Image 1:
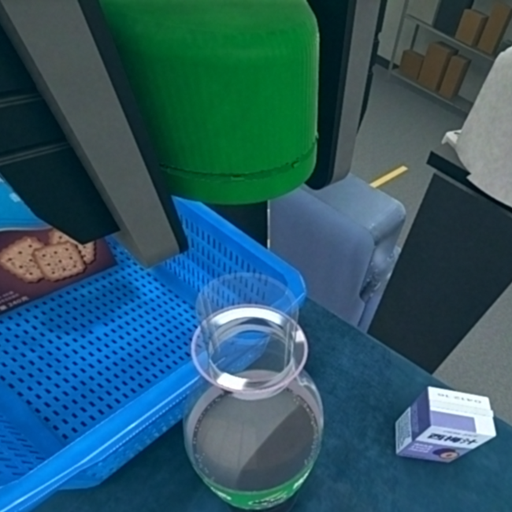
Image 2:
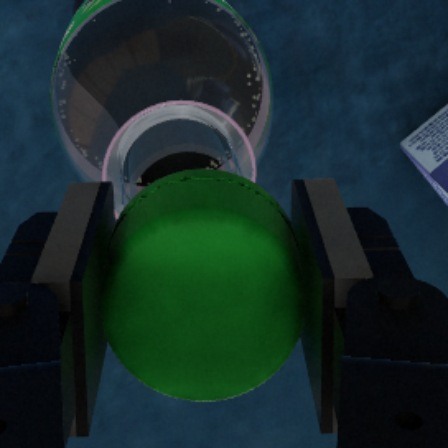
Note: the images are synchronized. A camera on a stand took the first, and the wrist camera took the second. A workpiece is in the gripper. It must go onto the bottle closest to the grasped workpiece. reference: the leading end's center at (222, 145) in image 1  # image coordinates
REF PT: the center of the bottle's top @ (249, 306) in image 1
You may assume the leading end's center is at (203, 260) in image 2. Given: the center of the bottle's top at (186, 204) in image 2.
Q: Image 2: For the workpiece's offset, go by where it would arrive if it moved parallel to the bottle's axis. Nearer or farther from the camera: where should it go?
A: farther
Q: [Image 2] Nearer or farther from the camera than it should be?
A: nearer
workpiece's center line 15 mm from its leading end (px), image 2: (203, 305)
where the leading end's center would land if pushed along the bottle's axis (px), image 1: (239, 296)
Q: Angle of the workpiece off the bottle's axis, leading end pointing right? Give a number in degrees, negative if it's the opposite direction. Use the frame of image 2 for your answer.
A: 6
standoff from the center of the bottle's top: 33.9 mm
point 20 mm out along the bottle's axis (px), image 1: (244, 235)
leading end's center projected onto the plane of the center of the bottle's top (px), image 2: (186, 185)
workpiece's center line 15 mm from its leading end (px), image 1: (195, 6)
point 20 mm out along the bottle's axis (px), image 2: (195, 247)
